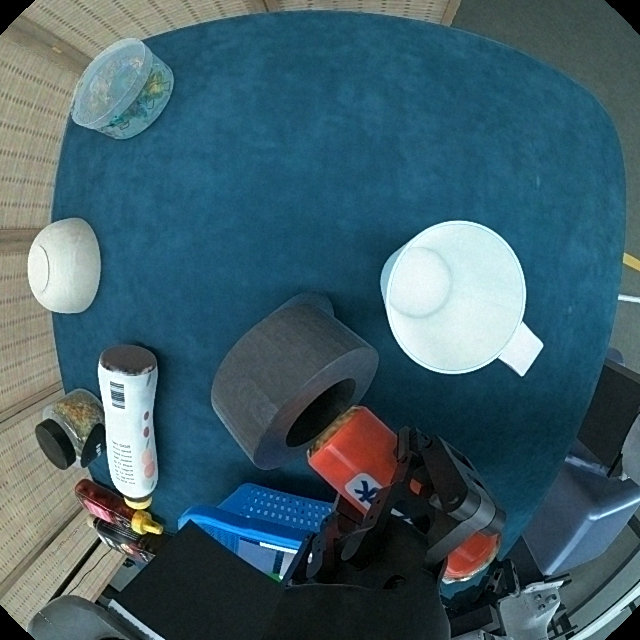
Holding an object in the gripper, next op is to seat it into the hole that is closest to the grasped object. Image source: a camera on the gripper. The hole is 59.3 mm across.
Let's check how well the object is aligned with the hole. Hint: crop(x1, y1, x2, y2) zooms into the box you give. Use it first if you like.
crop(160, 280, 520, 640)
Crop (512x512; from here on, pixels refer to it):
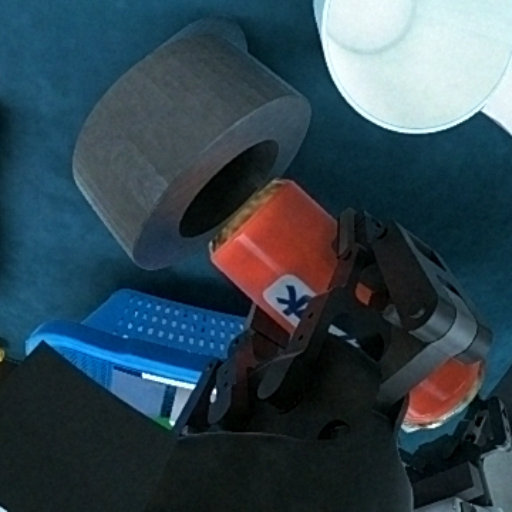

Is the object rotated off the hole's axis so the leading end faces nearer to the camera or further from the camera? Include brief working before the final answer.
If it were straight, the object would be seen about 75° from end-on
It's seen about 88° from end-on
Its back end leans 88 - 75 = 13° further from the camera, so its leading end points nearer to the camera
Final answer: nearer

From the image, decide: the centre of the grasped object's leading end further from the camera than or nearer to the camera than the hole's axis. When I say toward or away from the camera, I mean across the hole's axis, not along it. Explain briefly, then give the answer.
Leading end at (242, 211), hole at (231, 191)
Gap along the axis ≈ 5.1 mm
Pushed straight in, it lands at (235, 204)
Its miss has a component of 11.9 px further from the camera
Scale that way ≈ 0.62 px/mm
Offset = 11.9 / 0.62 = 19.2 mm
Final answer: further
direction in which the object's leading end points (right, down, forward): [-0.70, -0.64, 0.30]
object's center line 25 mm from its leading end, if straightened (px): (279, 247)
